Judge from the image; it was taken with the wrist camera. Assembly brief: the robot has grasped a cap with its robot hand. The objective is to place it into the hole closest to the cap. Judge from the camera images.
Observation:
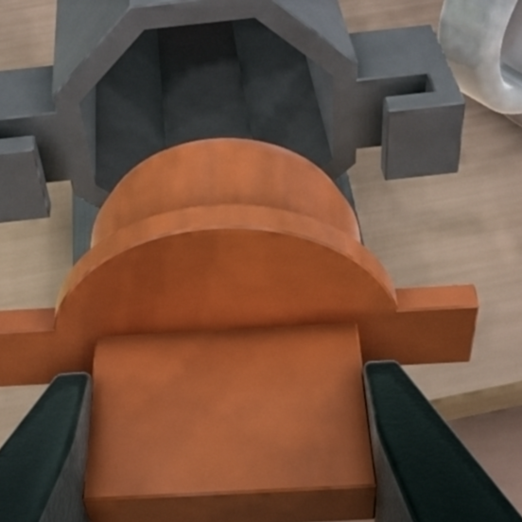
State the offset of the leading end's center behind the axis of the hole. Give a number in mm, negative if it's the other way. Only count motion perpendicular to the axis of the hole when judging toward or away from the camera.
0

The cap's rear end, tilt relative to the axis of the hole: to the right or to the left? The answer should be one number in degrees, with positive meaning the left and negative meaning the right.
+5

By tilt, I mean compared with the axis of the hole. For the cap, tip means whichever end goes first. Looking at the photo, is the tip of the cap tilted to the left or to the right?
To the right.

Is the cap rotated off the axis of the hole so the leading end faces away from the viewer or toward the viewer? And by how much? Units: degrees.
toward, 4 degrees

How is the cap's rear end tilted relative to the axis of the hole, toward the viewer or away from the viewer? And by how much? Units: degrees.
away, 4 degrees

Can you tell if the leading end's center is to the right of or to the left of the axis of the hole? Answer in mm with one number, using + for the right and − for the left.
0

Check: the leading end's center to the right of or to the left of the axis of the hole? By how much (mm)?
0 mm

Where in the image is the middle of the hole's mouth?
x=210, y=132

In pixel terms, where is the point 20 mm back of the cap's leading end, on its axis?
x=227, y=337

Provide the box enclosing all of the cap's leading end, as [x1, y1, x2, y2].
[100, 135, 350, 309]

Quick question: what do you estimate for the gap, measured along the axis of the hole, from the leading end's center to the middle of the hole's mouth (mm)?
24 mm

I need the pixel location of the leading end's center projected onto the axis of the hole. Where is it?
x=222, y=228

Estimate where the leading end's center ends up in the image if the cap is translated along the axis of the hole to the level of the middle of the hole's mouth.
x=212, y=133
